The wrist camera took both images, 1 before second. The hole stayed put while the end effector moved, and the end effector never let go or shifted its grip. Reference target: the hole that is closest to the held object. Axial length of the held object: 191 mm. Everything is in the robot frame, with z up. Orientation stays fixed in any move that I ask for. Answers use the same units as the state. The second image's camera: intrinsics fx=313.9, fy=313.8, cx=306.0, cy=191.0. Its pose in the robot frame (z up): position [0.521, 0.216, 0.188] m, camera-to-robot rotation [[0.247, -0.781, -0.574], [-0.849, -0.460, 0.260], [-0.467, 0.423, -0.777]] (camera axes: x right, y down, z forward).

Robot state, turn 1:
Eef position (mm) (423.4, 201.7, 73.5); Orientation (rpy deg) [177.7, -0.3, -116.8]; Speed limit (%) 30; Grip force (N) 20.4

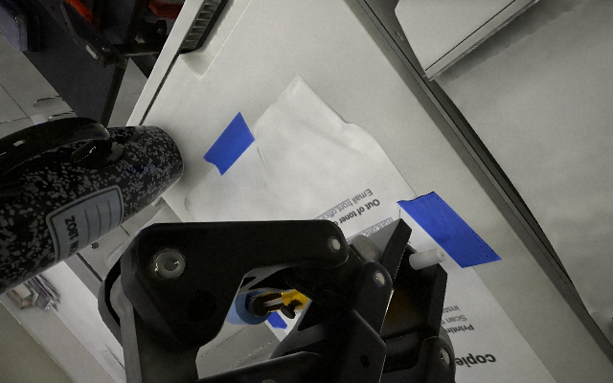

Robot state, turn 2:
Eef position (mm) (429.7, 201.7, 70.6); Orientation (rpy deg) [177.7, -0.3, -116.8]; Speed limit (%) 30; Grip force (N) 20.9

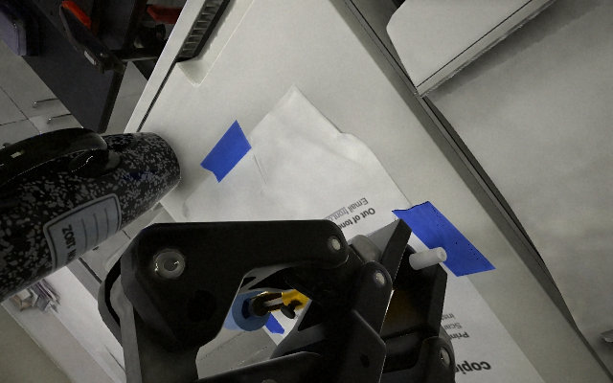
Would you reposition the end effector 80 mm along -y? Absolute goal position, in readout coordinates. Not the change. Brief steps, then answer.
Now at (429.7, 201.7, 70.6)
Move by (0.0, -80.0, 0.0)
x: 429.7 + 0.0 = 429.7
y: 201.7 - 80.0 = 121.7
z: 70.6 + 0.0 = 70.6
Answer: (429.7, 121.7, 70.6)
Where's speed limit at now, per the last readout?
30%
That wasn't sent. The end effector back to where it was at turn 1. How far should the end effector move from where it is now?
(-6.3, 0.0, 2.9)
